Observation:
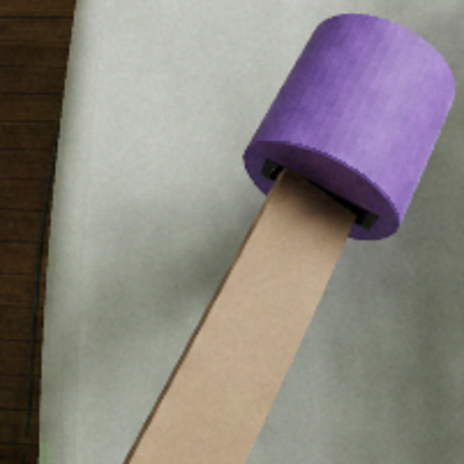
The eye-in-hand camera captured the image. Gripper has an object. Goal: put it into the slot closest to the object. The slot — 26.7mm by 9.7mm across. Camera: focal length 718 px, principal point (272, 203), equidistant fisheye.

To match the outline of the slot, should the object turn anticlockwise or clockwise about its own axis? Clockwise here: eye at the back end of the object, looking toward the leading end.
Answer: Anticlockwise
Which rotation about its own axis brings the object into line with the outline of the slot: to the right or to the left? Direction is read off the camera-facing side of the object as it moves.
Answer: Left
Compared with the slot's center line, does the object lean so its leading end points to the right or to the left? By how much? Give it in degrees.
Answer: 0.7° left
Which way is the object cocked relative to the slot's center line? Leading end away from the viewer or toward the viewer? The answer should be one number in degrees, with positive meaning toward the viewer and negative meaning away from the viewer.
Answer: -12.0
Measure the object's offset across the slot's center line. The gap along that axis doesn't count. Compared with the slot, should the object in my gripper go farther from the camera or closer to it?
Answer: It should go farther from the camera.
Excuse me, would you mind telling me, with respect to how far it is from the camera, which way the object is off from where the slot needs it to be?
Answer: Too near the camera
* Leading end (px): (318, 195)
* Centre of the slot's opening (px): (318, 194)
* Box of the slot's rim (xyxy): [269, 163, 370, 224]
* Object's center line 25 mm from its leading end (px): (279, 274)
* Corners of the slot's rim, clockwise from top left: (275, 163), (370, 213), (360, 224), (269, 177)
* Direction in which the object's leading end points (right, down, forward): [0.39, -0.74, 0.55]
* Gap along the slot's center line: 1.4 mm
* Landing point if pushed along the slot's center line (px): (320, 190)
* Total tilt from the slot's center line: 12.0°
